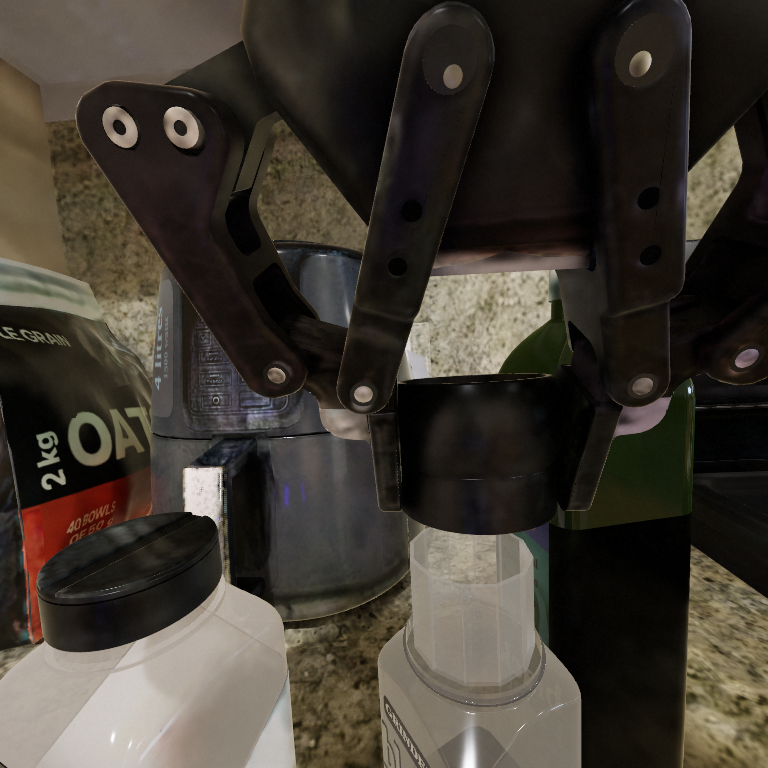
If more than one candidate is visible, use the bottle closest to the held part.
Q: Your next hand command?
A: Swing the held part's upper end 3° towards the camera, pivoting on its leading end. Shift the held part 3 mm left and 8 mm away from the camera. Then guide it straight on.
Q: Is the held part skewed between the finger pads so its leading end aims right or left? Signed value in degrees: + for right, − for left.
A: 1
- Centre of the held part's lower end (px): [475, 501]
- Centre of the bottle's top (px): [468, 549]
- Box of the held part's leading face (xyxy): [400, 478, 556, 535]
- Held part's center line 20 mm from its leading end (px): [472, 439]
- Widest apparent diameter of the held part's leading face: 156 px
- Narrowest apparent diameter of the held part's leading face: 57 px
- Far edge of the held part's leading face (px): [473, 478]
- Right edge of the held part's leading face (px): [555, 503]
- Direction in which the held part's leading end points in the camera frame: [0.06, 1.00, 0.05]
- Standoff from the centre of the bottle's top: 21 mm
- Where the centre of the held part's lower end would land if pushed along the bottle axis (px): [477, 563]
